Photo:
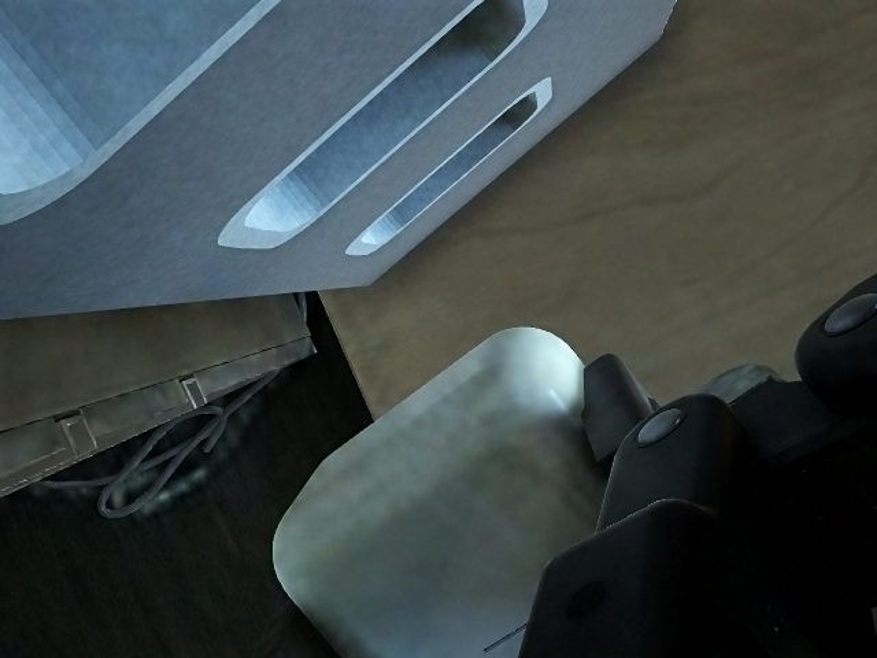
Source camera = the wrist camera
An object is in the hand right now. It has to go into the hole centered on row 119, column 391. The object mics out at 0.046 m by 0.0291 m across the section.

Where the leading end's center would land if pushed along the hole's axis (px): (241, 232)
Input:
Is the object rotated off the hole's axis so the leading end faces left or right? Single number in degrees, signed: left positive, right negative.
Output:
-1
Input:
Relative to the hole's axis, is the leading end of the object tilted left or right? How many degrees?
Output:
Right, 1°
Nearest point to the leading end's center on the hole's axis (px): (539, 299)
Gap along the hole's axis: 31.9 mm
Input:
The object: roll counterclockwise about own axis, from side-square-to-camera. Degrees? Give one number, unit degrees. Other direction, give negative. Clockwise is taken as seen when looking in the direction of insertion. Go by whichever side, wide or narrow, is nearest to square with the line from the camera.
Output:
21
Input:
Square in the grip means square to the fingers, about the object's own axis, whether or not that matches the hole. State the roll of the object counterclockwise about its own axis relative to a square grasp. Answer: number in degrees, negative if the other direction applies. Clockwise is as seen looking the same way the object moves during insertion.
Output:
7
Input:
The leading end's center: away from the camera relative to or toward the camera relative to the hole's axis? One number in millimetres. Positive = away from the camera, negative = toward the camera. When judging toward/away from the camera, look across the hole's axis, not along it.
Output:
-4.5
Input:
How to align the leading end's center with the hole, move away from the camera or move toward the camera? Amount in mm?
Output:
Away, 4.5 mm
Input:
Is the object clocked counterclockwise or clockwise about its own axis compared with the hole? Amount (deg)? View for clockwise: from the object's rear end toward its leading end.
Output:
Counterclockwise, 8°
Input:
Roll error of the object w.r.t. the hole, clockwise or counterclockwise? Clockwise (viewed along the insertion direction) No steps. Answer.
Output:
Counterclockwise
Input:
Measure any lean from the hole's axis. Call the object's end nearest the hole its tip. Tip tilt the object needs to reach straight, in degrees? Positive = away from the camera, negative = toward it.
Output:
+8°
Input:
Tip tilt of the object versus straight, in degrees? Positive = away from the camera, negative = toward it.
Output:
-8°
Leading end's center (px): (393, 419)
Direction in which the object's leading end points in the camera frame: [-0.62, -0.78, -0.10]
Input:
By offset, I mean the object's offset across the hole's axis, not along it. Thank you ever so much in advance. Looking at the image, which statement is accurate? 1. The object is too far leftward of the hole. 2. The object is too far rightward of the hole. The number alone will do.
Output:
1
